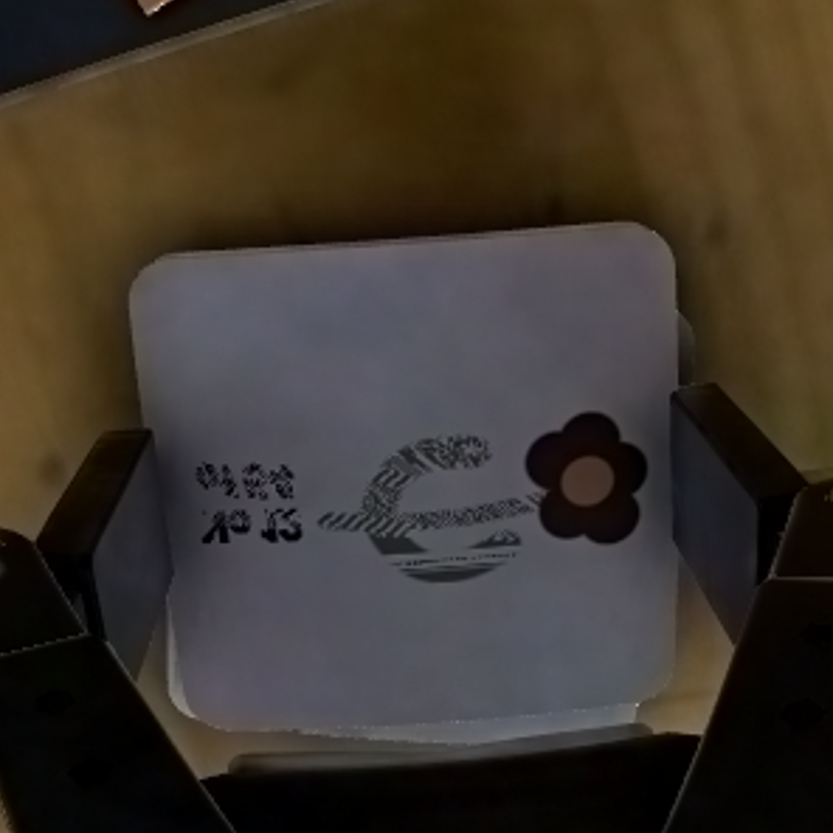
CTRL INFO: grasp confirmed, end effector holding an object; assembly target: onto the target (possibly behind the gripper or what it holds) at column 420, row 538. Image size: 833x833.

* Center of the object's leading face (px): (416, 495)
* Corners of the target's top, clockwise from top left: (177, 265), (708, 309), (628, 749), (162, 715)
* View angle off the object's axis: 23 degrees
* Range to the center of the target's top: 15.0 cm
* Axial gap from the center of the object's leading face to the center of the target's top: 0.2 cm
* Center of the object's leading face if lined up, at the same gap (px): (421, 545)
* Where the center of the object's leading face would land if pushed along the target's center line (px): (416, 488)
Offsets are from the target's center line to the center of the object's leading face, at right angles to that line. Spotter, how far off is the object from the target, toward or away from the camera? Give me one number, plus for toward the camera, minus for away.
+8 mm
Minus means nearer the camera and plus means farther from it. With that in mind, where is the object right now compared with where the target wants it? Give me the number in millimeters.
-8 mm
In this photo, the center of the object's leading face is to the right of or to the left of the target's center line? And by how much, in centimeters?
0.0 cm
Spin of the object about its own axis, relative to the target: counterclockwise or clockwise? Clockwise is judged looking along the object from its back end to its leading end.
Counterclockwise
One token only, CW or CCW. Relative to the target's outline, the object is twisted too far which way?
CCW
